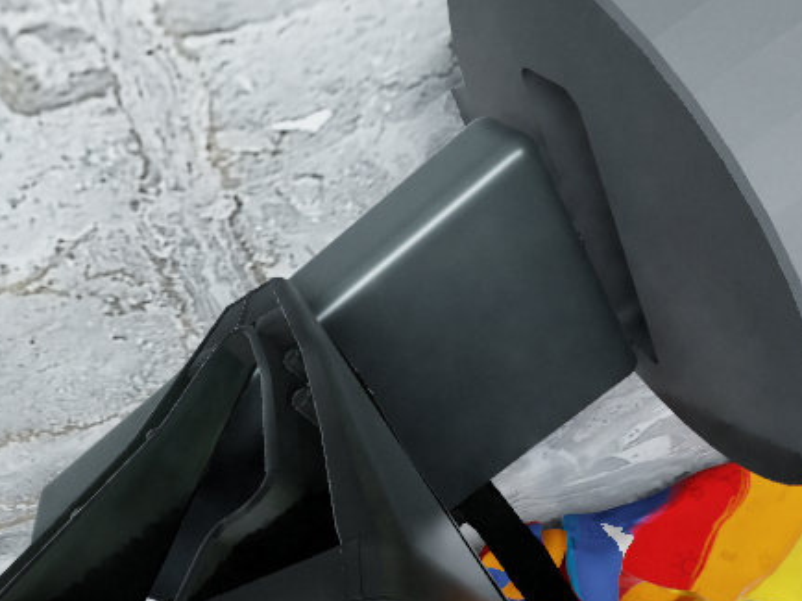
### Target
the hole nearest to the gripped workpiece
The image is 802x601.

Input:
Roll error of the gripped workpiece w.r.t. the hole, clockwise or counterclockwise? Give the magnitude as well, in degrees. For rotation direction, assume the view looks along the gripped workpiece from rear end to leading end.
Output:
counterclockwise, 1.4°
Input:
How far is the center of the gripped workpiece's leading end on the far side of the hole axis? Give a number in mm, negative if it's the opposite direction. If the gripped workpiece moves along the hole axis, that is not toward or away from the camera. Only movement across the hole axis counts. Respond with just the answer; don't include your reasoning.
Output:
5.9
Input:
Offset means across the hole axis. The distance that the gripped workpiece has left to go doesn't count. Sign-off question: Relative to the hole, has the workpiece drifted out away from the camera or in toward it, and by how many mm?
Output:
Out away from the camera, 5.9 mm
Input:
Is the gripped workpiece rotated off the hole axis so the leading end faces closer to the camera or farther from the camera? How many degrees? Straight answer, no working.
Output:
farther, 1.5°
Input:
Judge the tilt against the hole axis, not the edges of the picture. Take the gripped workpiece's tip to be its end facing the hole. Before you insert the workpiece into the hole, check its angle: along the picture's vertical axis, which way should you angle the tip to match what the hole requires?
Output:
Down
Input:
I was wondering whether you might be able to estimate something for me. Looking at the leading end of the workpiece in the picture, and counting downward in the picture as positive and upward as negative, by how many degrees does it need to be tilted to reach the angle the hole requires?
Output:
+5.4°
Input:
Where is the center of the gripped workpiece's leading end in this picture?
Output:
(576,252)
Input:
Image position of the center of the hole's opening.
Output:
(599,238)
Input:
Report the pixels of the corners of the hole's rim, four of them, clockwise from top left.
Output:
(516,62), (574,93), (661,370), (613,321)
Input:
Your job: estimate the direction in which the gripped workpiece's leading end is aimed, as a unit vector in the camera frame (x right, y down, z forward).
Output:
[0.78, -0.62, -0.12]
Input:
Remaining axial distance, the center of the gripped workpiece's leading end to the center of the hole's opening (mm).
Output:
3.8 mm
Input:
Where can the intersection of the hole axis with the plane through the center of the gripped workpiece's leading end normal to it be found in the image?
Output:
(582,249)
